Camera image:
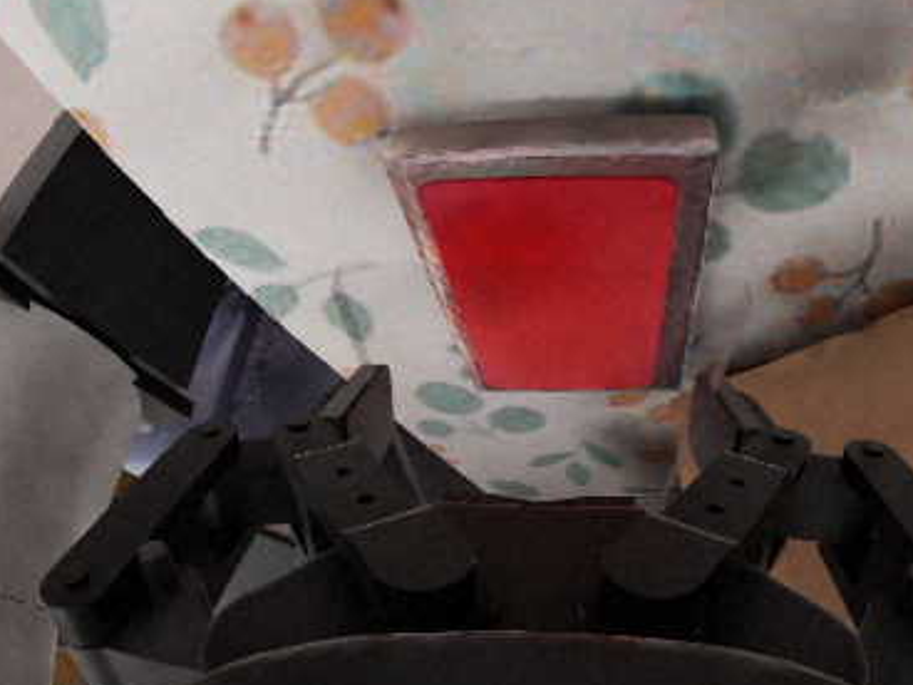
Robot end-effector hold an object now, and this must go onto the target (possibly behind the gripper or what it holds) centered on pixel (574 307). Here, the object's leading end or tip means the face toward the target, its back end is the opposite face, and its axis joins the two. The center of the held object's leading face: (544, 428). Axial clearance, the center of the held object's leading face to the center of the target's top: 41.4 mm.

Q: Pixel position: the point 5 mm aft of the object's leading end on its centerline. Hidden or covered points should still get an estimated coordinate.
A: (544, 444)
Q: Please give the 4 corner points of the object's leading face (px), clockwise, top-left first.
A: (334, 261), (766, 274), (652, 509), (428, 502)
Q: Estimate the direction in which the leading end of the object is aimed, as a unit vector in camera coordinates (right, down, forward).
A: [0.04, -0.80, 0.60]
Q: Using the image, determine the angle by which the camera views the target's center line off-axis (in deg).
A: 55
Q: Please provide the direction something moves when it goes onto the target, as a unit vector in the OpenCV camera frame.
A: [0.05, -0.85, 0.52]
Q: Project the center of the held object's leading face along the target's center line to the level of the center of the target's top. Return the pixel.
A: (549, 305)
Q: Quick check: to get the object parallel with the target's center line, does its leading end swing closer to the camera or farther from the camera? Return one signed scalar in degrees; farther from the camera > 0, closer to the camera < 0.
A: -5
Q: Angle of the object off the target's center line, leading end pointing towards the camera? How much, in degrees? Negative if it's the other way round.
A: -5
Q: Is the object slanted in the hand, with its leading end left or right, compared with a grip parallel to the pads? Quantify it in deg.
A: Unclear from this view: somewhere between 25 degrees left and 4 degrees right. I'd look again from closer, or from another side.
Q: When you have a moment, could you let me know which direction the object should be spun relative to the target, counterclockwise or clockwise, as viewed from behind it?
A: Counterclockwise
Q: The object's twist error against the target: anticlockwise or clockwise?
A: The twist error is clockwise.
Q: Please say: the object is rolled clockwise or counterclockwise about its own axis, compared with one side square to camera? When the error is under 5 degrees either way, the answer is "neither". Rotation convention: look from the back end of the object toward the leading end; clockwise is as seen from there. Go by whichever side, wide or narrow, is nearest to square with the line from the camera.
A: neither
